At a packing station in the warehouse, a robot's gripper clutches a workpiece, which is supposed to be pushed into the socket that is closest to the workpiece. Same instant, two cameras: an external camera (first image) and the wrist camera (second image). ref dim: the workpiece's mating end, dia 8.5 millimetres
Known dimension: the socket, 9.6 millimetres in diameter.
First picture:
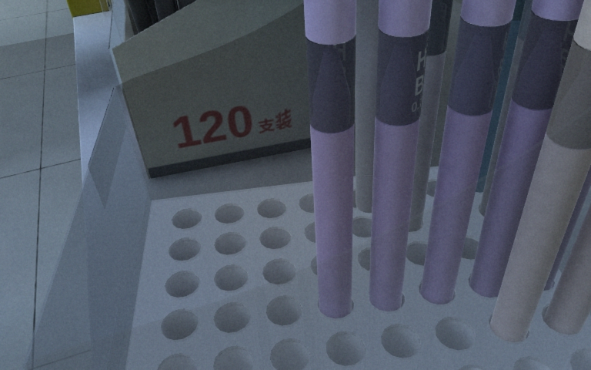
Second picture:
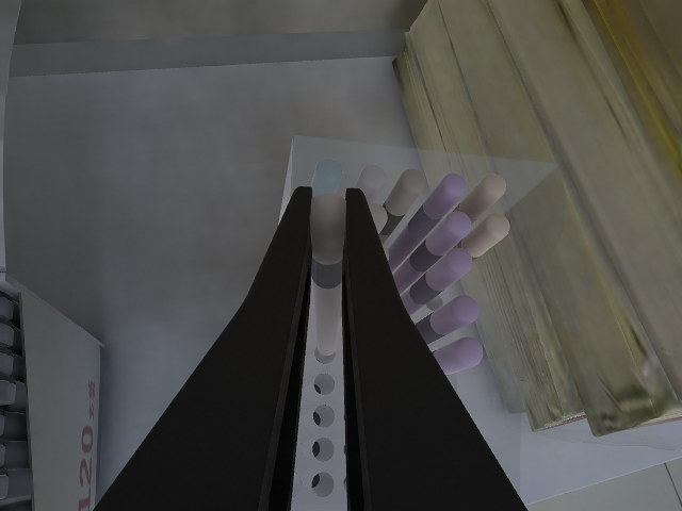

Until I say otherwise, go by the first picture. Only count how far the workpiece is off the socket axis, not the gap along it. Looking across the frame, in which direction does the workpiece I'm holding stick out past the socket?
To the right.
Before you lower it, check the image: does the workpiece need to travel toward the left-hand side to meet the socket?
Yes
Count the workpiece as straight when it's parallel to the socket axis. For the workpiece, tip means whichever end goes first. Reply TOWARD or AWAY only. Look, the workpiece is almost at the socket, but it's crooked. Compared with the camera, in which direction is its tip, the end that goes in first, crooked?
TOWARD
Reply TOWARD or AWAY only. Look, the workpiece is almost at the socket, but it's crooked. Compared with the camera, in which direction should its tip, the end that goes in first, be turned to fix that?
AWAY
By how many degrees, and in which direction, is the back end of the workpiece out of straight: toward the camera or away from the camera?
9°, away from the camera
